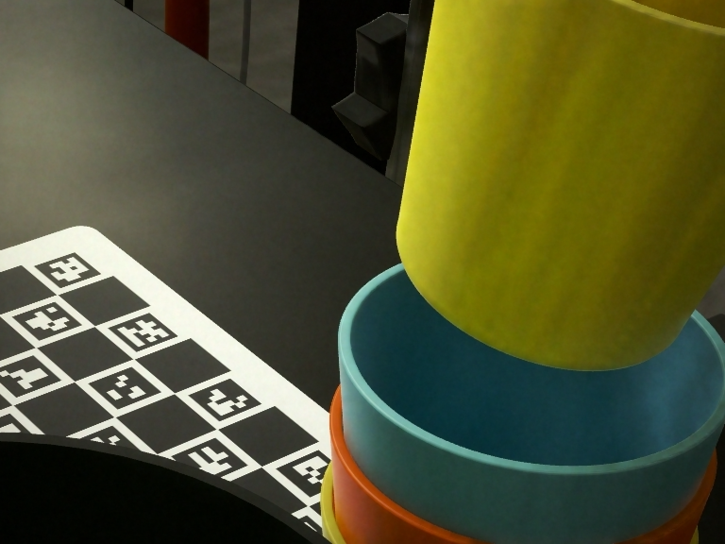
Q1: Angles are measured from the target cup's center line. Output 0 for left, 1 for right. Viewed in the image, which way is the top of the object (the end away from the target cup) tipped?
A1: 1
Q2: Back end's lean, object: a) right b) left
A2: a
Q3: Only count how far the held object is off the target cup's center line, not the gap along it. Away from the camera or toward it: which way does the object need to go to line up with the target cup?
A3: toward
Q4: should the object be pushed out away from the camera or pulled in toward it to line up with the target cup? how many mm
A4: pulled in toward the camera, 2.8 mm
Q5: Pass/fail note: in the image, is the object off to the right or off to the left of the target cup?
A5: Off to the left
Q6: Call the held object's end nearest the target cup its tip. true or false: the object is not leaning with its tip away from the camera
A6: false
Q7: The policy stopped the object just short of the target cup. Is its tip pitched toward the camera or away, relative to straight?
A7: Its tip is pitched away from the camera.
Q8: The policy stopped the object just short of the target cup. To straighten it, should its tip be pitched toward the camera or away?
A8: Its tip should be pitched toward the camera.
